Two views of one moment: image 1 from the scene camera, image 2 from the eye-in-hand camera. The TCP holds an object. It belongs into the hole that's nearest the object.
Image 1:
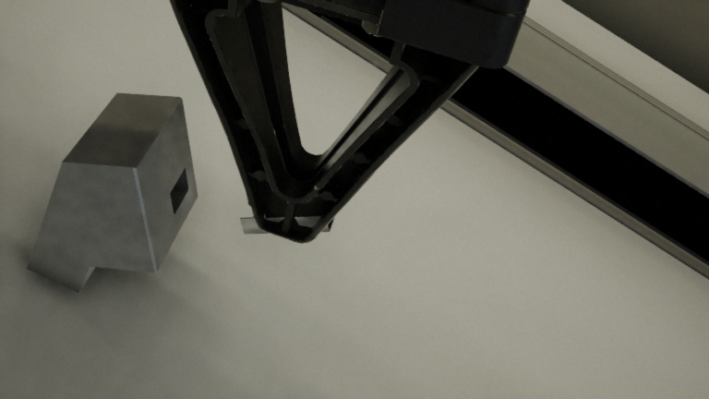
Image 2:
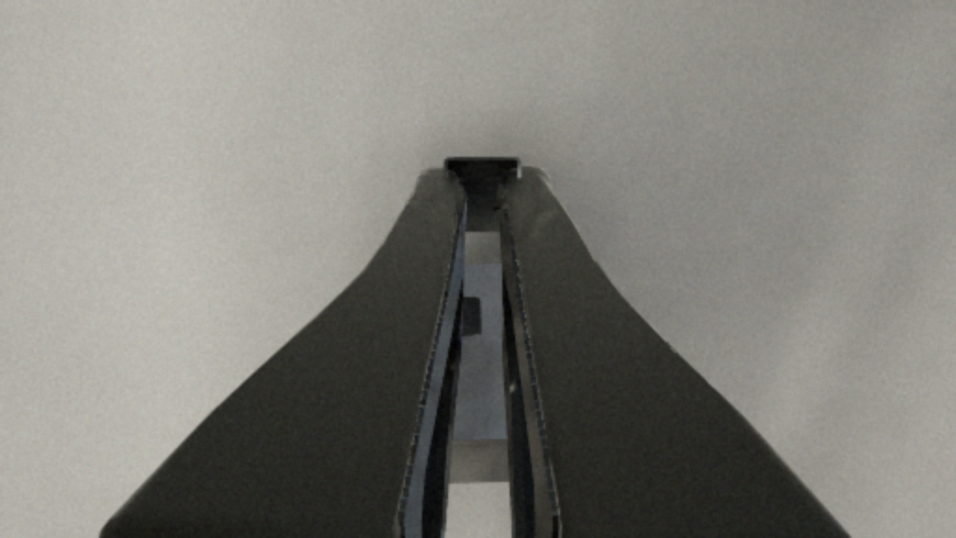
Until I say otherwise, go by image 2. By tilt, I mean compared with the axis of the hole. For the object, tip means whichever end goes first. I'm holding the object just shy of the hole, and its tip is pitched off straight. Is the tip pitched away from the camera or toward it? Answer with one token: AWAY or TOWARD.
AWAY
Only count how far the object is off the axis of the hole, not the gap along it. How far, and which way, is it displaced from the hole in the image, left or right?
7 mm right
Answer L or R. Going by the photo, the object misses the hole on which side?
R
